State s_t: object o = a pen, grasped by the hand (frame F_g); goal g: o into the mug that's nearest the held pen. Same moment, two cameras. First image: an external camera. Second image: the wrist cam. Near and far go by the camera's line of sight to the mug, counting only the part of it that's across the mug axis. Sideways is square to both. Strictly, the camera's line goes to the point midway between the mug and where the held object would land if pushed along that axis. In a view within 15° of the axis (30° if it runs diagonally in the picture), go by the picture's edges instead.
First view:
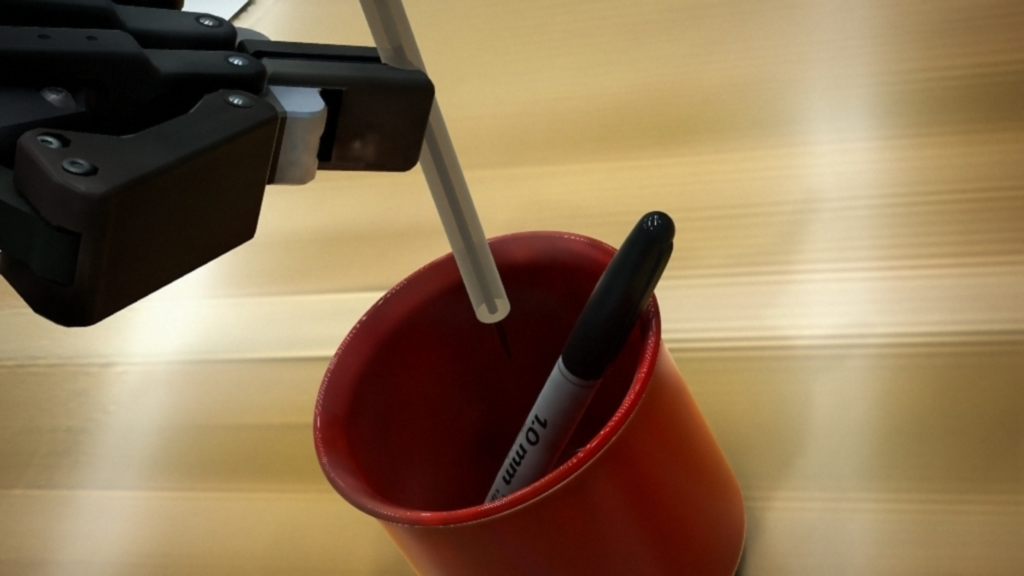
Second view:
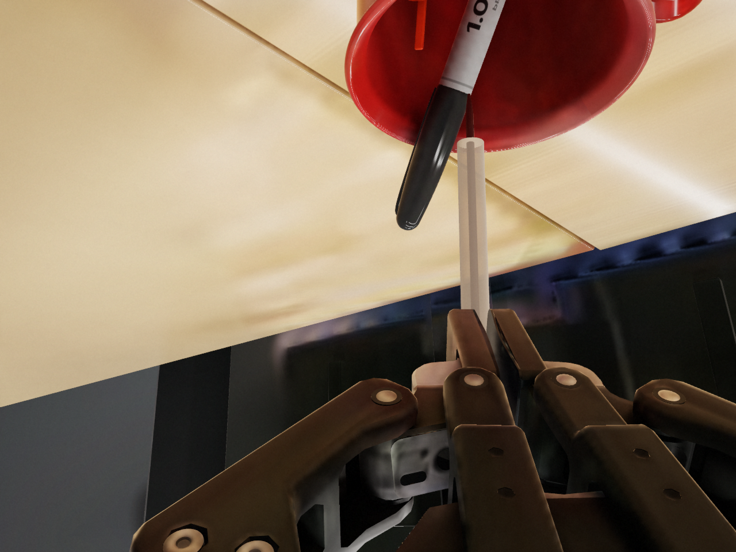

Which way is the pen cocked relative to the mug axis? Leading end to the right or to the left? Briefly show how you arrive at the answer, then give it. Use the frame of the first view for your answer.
Leading end at [511, 360]
50 mm back along its center line: [452, 199]
If it were straight, that would be at [422, 215]
The difference has a component of 34.3 px to the right
At about 4.59 px/mm, that's 34.3 / 4.59 = 7.5 mm
Its rear end leans asin(7.5 / 50) = 9° that way, so its leading end points to the left
Final answer: Left

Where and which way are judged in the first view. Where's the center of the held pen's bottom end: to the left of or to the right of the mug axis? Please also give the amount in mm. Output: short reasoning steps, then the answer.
Leading end at [511, 360], mug at [480, 366]
Gap along the axis ≈ 1.8 mm
Pushed straight in, it lands at [514, 364]
Its miss has a component of 29.5 px to the right
Scale that way ≈ 4.25 px/mm
Offset = 29.5 / 4.25 = 6.9 mm
Final answer: Right, 6.9 mm

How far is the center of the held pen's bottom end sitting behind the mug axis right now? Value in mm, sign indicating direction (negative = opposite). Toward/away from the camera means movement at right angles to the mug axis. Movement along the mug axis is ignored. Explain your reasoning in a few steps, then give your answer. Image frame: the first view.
The first view: leading end at [511, 360], mug at [480, 366]
The second view: leading end at [469, 94], mug at [493, 75]
Let g be the gap along the axis, d the offset away from the first view's camera, and s the offset to the right in the first view
s ≈ 6.9 mm
In the first view it looks -2.6 mm out along the axis: 0.74 g + 0.67 d - 0.01 s = -2.6
In the second view it looks -7.8 mm across the axis (right is positive): 0.95 d - 0.33 s = -7.8
Solving: g = 1.8 mm, d = -5.8 mm
Final answer: -5.8
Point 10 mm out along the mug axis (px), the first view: [463, 339]
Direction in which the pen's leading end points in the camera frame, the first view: [0.25, 0.72, 0.64]
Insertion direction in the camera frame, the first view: [0.39, 0.65, 0.65]
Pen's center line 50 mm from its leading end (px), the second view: [473, 252]
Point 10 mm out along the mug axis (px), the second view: [496, 103]
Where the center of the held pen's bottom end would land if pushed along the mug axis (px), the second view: [468, 89]

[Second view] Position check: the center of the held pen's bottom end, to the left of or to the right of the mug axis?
Left

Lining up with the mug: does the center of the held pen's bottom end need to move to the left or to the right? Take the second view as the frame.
Right
